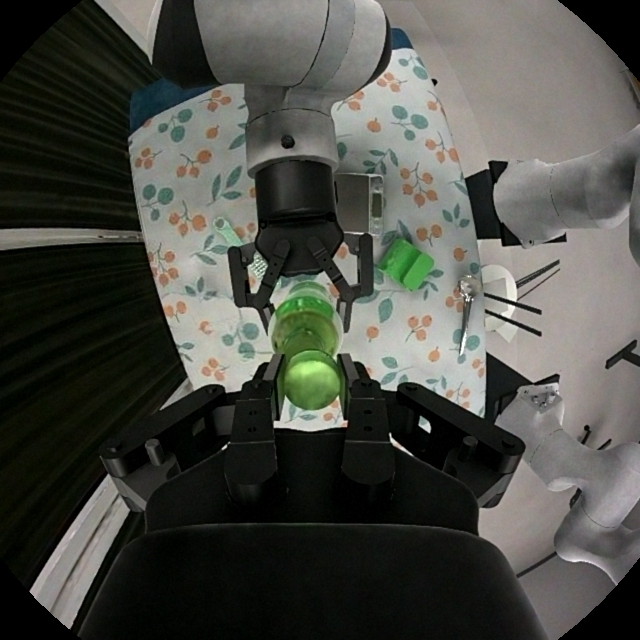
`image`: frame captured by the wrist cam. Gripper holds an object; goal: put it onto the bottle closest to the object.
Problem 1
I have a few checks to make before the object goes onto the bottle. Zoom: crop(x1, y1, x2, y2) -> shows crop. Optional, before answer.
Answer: crop(240, 300, 350, 410)
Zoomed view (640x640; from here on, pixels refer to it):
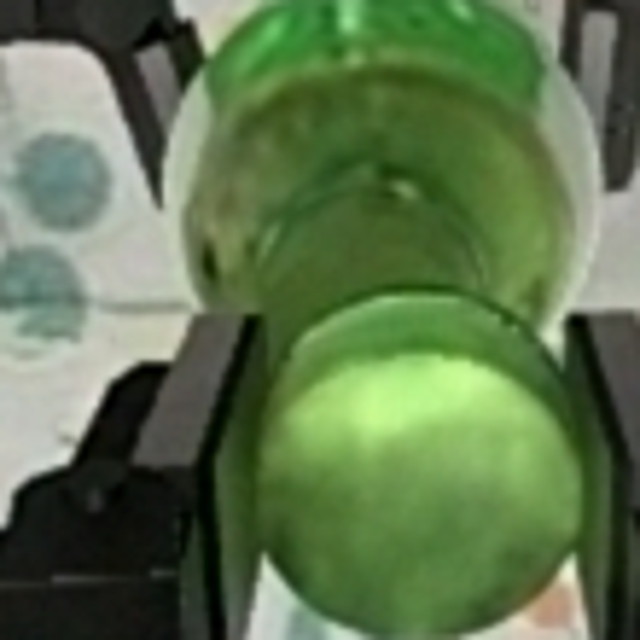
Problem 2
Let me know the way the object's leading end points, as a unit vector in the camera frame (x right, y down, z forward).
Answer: [-0.03, -0.24, 0.97]
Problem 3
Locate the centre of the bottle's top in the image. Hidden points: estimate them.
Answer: (366, 350)
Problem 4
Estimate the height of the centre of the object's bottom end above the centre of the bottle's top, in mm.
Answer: 19.6 mm
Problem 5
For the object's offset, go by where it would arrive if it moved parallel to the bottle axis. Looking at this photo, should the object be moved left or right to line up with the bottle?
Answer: It should be moved left.
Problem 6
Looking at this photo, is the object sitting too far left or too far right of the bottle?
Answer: It's sitting too far right.
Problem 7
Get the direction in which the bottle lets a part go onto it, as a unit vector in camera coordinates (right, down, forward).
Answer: [-0.01, -0.24, 0.97]
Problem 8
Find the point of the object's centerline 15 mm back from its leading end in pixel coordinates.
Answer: (417, 499)
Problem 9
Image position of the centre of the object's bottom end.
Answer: (417, 427)
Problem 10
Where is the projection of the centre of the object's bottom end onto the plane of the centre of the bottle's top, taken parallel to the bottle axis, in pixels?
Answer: (420, 351)
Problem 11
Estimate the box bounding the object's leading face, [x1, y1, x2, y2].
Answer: [262, 282, 572, 561]
